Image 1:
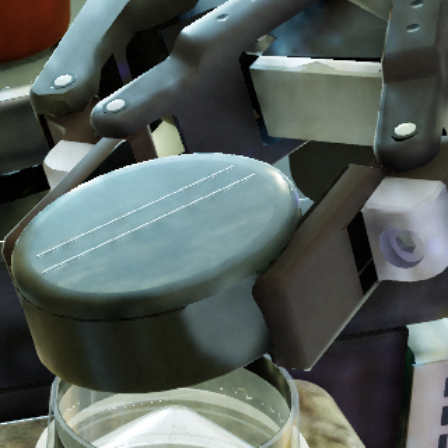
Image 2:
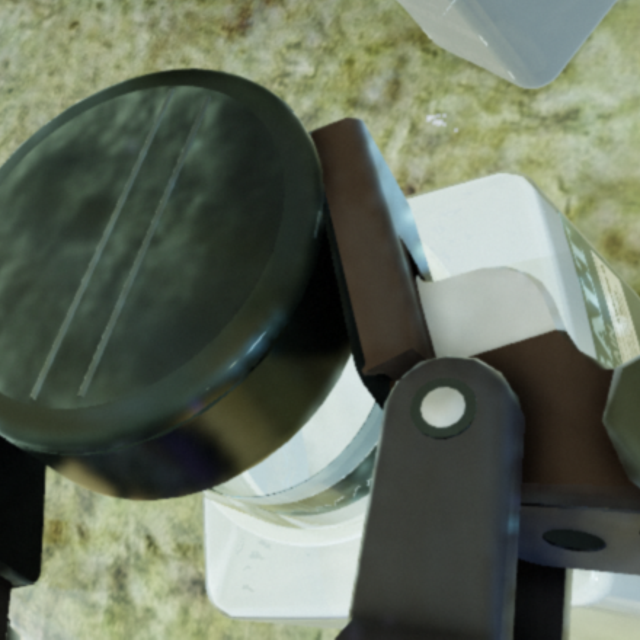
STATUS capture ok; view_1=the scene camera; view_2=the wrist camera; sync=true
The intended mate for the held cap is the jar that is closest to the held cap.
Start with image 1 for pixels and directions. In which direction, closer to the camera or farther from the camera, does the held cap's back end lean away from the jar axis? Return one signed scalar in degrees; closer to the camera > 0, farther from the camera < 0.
0
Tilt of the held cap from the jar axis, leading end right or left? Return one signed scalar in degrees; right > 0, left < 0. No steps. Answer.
14
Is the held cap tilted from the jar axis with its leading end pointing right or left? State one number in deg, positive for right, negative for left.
14
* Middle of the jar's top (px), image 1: (174, 395)
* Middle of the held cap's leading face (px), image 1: (175, 311)
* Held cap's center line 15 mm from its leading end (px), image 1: (156, 244)
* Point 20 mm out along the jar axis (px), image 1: (175, 308)
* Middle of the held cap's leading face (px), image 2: (179, 304)
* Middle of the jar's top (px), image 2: (254, 340)
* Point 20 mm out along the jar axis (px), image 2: (174, 303)
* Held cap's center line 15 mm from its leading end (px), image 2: (127, 249)
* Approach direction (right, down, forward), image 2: [0.61, 0.38, 0.70]
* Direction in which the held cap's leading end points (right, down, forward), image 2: [0.45, 0.57, 0.69]
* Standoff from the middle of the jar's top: 19.2 mm
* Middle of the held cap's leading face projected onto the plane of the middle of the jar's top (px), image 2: (255, 340)
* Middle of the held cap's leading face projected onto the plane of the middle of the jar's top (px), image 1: (173, 394)
